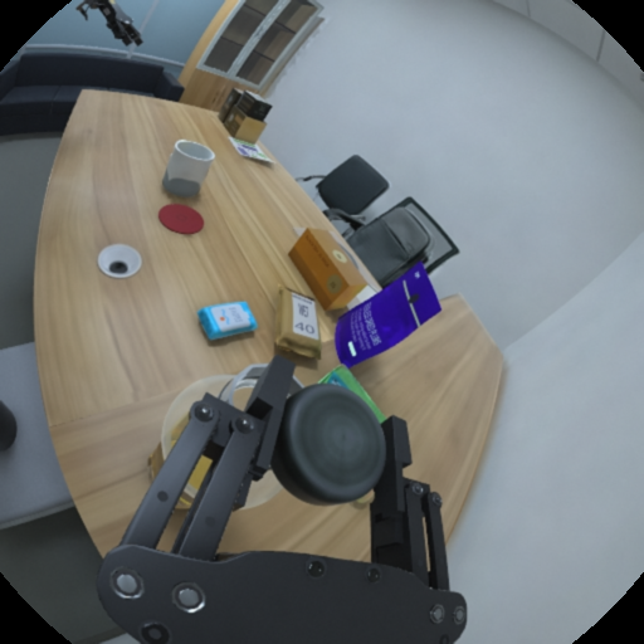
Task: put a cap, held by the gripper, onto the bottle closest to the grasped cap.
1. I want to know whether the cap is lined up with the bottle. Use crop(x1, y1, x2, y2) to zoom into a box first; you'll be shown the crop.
crop(150, 310, 440, 600)
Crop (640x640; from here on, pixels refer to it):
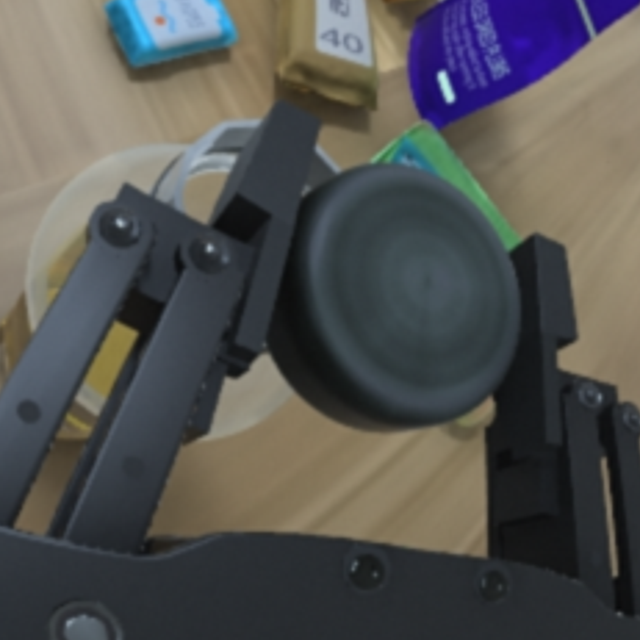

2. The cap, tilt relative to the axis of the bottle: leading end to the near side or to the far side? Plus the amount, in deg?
Far side, 2 degrees

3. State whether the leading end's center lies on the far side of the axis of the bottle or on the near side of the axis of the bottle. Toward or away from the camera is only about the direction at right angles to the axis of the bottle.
Far side

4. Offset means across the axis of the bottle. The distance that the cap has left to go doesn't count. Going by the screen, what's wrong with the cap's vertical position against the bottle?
It's low

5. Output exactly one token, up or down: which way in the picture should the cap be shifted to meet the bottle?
up

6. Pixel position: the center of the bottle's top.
[274, 210]

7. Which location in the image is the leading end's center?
[377, 304]

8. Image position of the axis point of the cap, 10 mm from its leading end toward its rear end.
[415, 288]

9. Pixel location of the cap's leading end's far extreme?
[454, 247]

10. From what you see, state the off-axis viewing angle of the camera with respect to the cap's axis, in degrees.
36 degrees

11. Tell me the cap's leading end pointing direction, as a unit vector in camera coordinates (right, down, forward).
[-0.54, 0.56, 0.63]

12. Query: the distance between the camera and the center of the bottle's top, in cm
10.5 cm

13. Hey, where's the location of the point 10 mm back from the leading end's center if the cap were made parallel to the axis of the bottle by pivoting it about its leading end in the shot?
[417, 286]

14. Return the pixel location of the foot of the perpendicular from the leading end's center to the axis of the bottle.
[299, 191]

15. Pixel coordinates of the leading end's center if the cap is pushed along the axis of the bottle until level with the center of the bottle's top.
[348, 316]
